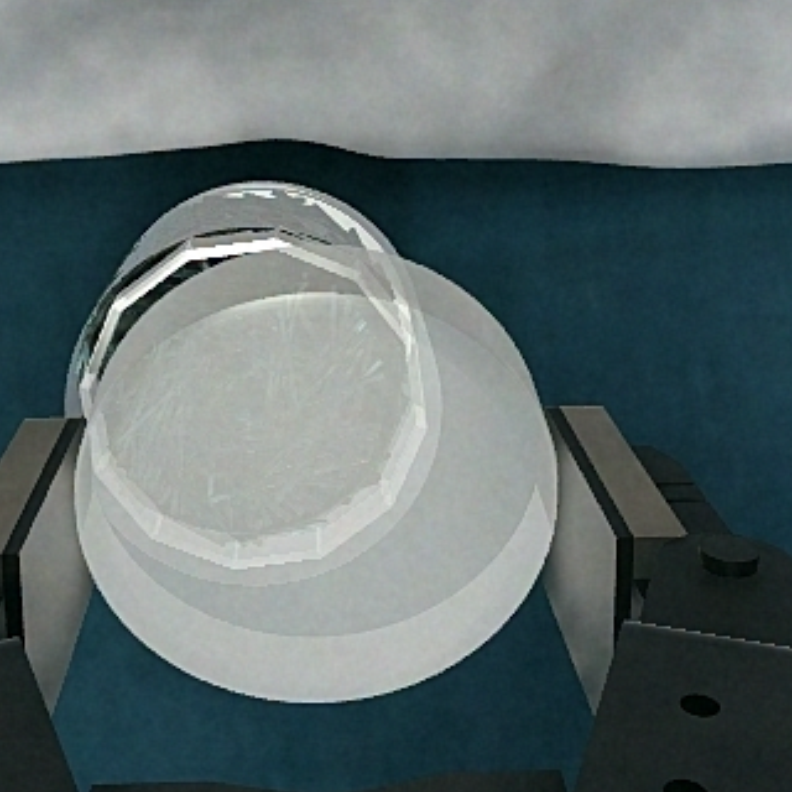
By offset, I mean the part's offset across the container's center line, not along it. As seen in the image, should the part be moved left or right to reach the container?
Left

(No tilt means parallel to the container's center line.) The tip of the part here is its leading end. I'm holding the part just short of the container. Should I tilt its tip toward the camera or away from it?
Away from the camera.

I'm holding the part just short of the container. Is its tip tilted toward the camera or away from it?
Toward the camera.

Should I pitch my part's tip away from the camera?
Yes.

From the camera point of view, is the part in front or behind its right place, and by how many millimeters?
In front, 3.5 mm
